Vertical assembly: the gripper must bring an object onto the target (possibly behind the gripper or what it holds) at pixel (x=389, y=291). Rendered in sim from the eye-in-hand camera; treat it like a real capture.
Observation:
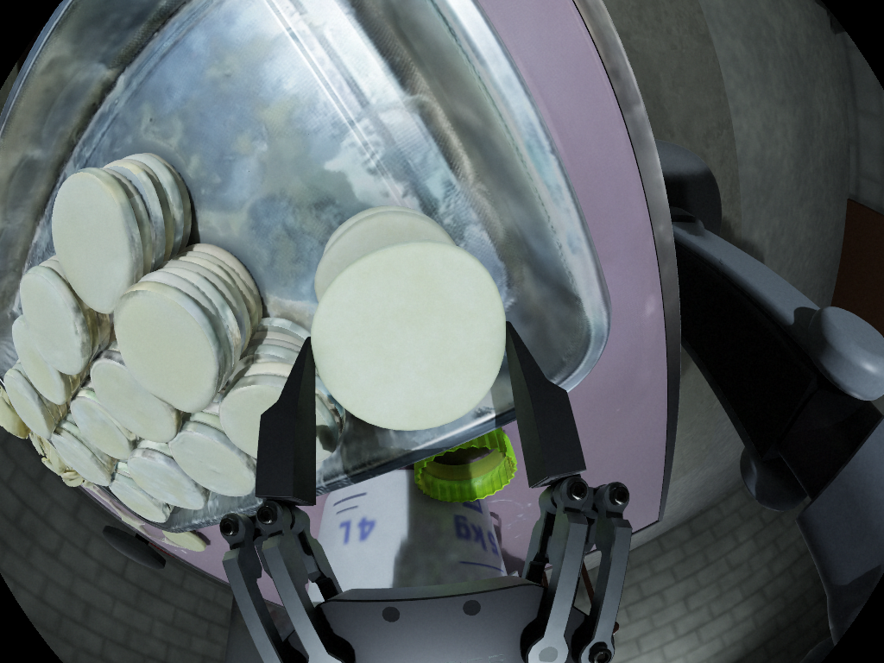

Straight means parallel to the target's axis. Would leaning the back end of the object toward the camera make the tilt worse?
Yes
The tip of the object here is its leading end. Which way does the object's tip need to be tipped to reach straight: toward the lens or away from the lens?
Toward the lens, by 13°.
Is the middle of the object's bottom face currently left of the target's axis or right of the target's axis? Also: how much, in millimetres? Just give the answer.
right, 9.9 mm
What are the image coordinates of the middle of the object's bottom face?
(410, 337)
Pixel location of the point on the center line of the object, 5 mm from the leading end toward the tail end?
(410, 341)
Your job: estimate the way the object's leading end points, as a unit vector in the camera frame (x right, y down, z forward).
[-0.09, -0.32, 0.94]
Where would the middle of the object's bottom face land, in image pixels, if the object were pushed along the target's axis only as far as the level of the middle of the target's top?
(409, 291)
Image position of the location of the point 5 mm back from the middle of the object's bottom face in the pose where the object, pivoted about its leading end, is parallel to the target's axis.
(410, 344)
